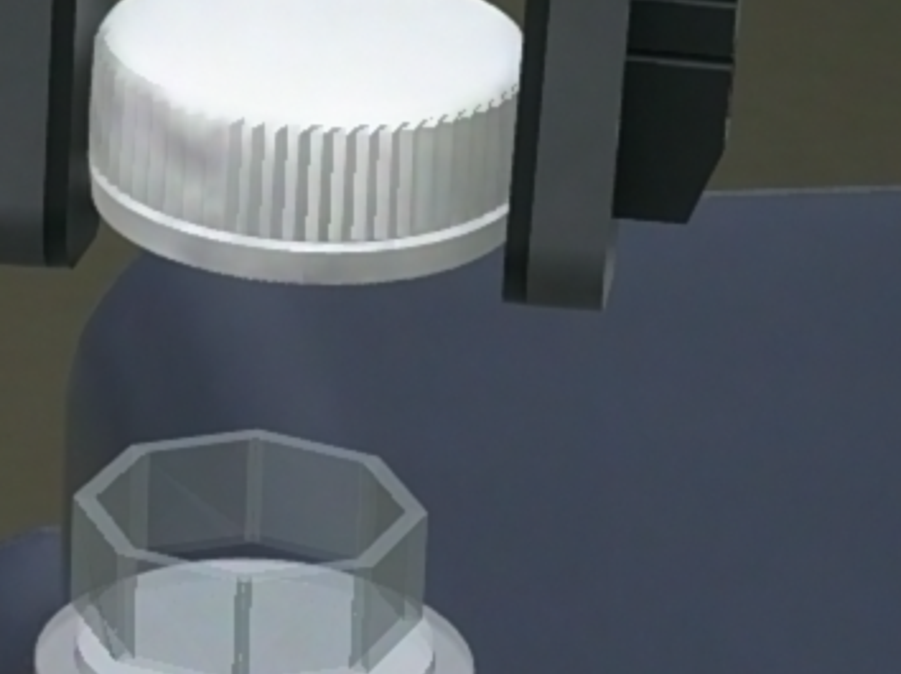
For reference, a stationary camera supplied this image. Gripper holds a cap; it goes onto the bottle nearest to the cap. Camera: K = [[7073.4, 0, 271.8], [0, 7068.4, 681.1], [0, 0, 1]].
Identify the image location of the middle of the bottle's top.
[248, 505]
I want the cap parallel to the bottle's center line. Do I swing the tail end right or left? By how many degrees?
left, 1°
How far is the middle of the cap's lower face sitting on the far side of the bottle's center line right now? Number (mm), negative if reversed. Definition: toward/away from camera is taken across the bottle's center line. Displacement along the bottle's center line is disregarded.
-3.0
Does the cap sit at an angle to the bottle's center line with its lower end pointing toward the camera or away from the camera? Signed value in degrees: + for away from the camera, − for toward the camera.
-1
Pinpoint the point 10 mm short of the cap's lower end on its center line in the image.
[313, 62]
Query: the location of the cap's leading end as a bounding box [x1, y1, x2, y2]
[90, 118, 522, 287]
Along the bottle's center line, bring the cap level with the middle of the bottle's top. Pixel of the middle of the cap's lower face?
[293, 526]
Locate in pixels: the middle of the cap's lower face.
[306, 200]
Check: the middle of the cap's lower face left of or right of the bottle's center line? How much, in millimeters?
right, 3.1 mm
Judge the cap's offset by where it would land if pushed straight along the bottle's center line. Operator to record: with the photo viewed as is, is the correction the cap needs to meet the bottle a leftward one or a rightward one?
Leftward
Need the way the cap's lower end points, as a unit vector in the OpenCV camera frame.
[-0.05, 0.89, 0.45]
